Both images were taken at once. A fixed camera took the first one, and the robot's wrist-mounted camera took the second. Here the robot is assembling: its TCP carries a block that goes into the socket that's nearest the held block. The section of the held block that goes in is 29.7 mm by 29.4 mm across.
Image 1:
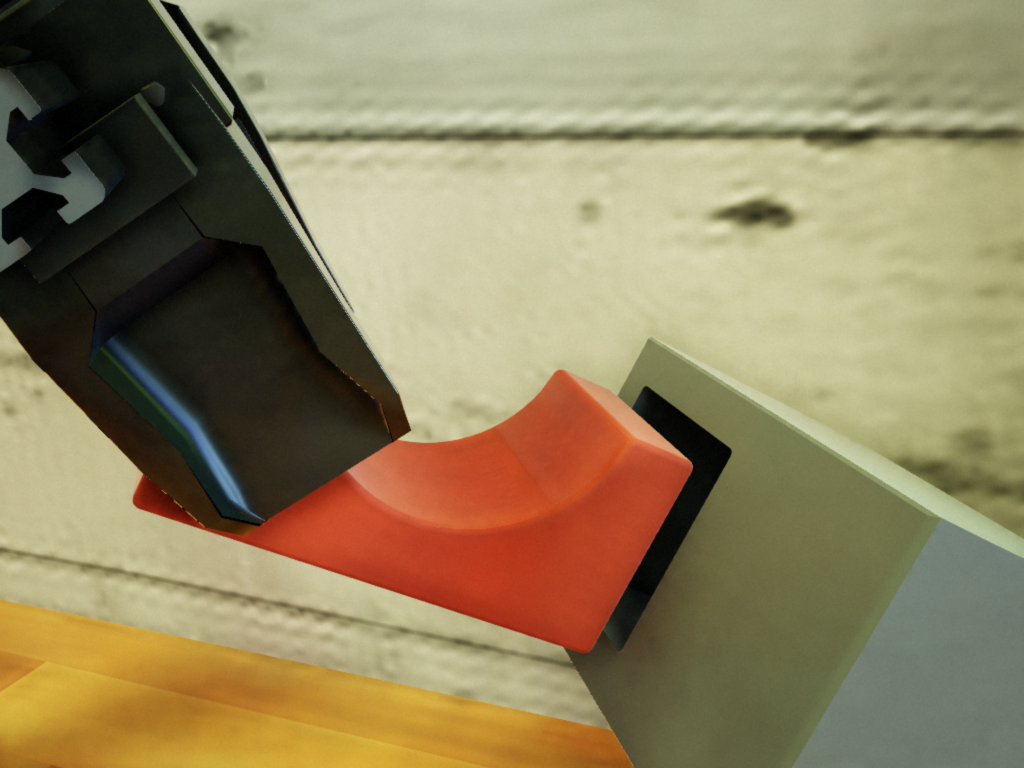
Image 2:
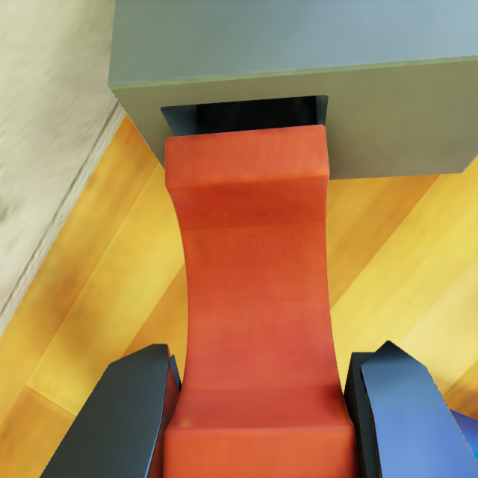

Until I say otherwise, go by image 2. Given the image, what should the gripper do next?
Swing the block's back end 2° left, pivoting on its leading end. Shift the block 2.7 mm toward the camera. Then slide it straight in.
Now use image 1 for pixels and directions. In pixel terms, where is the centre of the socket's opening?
[633, 508]
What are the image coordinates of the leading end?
[603, 514]
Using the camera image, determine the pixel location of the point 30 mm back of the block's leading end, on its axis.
[413, 438]
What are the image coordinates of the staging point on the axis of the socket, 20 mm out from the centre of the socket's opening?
[511, 455]
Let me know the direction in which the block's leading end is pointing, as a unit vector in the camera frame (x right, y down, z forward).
[0.85, 0.37, 0.37]
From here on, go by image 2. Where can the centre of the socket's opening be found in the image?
[250, 142]
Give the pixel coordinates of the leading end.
[249, 162]
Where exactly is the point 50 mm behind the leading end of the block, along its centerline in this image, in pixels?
[261, 410]
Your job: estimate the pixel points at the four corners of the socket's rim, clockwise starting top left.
[159, 107], [328, 94], [319, 168], [195, 175]
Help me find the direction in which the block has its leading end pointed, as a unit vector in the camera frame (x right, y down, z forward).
[-0.04, -0.96, 0.27]
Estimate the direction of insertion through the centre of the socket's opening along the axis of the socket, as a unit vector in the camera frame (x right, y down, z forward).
[0.00, -0.96, 0.28]
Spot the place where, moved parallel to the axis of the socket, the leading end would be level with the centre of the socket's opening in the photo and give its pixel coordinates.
[249, 148]
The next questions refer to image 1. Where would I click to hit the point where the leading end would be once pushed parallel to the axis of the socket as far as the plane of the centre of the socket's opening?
[623, 523]
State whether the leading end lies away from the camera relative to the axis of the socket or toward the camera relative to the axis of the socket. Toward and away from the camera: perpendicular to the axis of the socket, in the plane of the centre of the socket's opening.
Away
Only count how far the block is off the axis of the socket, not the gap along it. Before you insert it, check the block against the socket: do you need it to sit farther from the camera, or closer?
Closer
